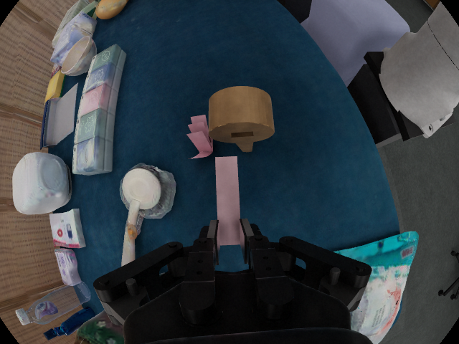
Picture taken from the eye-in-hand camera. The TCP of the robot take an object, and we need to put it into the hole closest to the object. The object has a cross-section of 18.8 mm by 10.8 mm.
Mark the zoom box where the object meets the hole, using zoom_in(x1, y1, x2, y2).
zoom_in(140, 110, 280, 250)
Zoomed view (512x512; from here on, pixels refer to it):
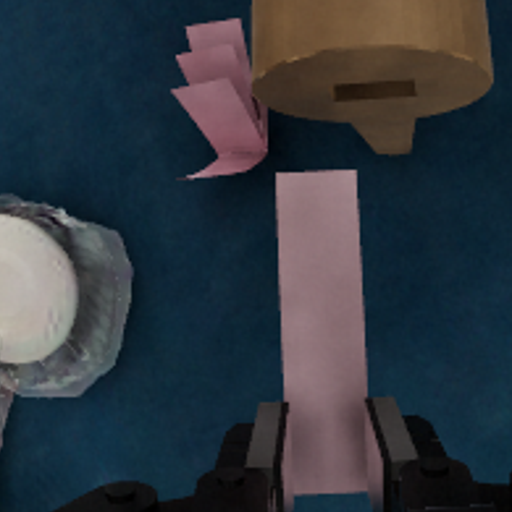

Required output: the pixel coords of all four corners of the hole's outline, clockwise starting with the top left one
(325, 85), (413, 79), (416, 96), (334, 101)

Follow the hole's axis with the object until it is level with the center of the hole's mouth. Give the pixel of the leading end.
(313, 81)

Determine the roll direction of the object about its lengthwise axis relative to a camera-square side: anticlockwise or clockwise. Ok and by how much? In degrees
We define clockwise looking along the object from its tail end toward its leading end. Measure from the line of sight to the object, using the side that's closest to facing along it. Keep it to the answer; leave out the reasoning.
Anticlockwise, 0.3°

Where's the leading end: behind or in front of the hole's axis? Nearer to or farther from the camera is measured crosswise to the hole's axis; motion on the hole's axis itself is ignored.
In front

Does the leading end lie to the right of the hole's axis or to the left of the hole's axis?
Left

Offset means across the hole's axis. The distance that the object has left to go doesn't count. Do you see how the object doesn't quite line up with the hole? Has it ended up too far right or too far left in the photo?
It's ended up too far left.

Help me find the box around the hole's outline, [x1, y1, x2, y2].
[325, 79, 416, 101]

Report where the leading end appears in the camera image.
(316, 177)

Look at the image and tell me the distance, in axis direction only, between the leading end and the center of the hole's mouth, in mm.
24.5 mm

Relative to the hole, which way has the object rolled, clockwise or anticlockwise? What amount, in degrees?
Clockwise, 9.7°

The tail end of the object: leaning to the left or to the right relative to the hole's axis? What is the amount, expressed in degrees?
Right, 1.1°

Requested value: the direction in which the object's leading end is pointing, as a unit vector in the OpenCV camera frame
[-0.05, -0.98, 0.19]

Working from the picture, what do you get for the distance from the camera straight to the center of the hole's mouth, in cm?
18.1 cm

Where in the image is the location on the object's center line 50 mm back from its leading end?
(325, 385)

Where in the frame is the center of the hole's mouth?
(372, 91)
